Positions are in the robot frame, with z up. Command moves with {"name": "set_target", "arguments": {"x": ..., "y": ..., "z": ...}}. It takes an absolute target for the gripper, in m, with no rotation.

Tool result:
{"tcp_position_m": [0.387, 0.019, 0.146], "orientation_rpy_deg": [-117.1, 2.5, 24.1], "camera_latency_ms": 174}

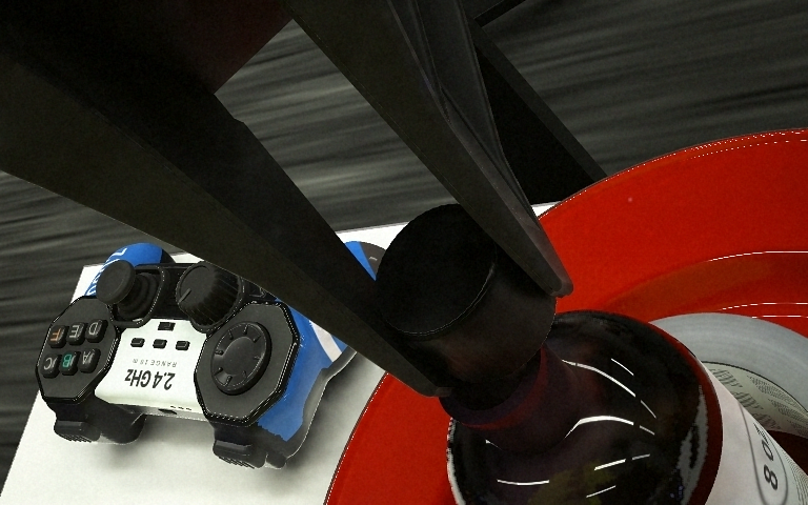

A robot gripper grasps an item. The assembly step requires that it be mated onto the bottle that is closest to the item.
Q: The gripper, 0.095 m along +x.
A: {"name": "set_target", "arguments": {"x": 0.482, "y": 0.019, "z": 0.146}}
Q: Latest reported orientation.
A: [-117.1, 2.5, 24.1]
